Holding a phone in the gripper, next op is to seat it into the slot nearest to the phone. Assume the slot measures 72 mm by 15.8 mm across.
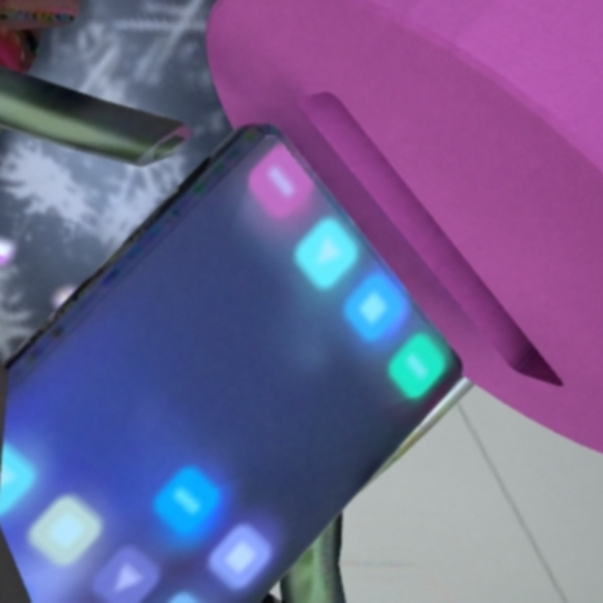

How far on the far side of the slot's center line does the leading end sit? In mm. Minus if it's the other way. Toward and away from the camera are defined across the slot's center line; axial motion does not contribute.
+5
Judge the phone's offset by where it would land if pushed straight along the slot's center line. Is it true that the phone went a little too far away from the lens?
Yes
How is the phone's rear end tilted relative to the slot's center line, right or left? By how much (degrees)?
Right, 1°
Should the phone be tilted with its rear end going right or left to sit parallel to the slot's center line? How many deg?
Left, 1°
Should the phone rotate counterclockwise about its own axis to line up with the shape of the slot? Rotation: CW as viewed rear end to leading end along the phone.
Yes
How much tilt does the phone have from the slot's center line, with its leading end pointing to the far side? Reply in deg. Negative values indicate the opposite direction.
+1
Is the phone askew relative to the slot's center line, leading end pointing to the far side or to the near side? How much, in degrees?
Far side, 1°
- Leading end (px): (365, 247)
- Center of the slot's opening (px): (432, 246)
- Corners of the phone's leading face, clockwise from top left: (250, 117), (276, 116), (471, 367), (439, 354)
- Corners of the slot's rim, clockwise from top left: (292, 98), (332, 90), (568, 389), (513, 371)
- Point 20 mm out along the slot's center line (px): (357, 323)
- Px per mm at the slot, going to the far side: 1.9
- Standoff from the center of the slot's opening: 7 mm
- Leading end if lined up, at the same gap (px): (405, 274)
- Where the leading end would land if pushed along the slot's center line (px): (391, 221)
